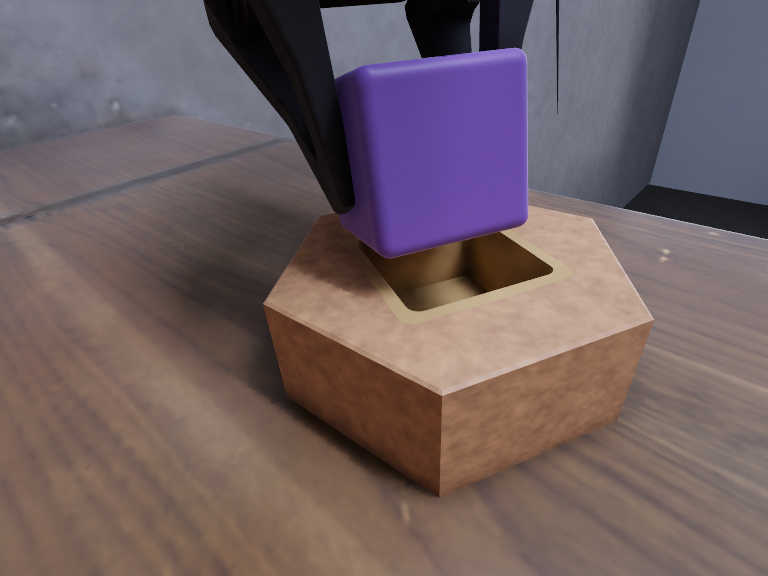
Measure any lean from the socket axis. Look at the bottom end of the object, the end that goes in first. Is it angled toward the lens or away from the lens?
toward

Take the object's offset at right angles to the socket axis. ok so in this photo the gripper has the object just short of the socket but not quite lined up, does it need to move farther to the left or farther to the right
farther to the right

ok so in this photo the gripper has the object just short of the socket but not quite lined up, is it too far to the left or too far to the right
too far to the left

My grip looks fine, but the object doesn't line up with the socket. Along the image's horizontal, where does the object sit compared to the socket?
To the left of it.

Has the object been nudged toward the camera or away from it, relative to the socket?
Away from it

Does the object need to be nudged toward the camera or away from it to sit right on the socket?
Toward it

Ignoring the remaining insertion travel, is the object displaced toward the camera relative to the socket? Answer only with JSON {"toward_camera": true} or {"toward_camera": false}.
{"toward_camera": false}

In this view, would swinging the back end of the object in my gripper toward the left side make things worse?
Yes

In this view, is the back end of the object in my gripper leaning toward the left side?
Yes

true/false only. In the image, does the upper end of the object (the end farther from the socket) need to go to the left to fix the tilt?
false
